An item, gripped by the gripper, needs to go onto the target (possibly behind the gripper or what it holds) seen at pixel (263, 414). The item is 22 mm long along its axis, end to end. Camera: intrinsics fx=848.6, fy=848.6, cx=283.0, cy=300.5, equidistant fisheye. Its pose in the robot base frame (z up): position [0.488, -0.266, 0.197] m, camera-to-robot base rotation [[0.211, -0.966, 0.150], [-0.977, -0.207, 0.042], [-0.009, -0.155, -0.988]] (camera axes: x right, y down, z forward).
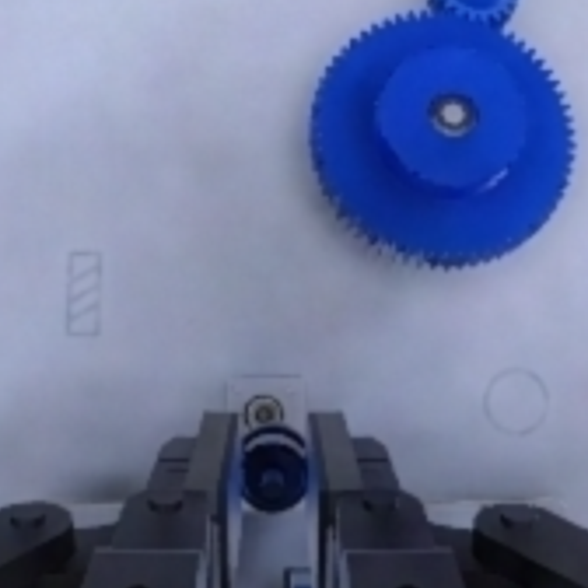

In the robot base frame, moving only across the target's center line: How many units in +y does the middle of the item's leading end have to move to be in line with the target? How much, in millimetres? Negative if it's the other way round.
+3.9
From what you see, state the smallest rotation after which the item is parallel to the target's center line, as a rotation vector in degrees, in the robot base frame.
[-3, 13, 0]
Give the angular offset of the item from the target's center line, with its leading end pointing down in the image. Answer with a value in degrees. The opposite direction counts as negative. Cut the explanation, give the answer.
-13.2
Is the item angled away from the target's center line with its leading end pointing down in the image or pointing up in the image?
up
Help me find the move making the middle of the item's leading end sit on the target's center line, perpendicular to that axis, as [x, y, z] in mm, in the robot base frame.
[7.9, 3.9, 0.0]
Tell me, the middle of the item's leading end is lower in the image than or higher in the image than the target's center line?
lower
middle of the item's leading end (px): (273, 457)
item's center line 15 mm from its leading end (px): (272, 478)
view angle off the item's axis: 14.9°
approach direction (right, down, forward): [0.01, 0.16, 0.99]
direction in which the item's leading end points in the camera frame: [0.00, -0.08, 1.00]
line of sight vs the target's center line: 2.2°
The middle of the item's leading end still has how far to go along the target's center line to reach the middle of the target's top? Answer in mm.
Unclear when looking along the axis: roughly 0 to 16 mm. A look from the side would help.
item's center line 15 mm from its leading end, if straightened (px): (271, 459)
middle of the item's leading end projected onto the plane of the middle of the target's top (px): (274, 456)
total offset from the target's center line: 8.8 mm
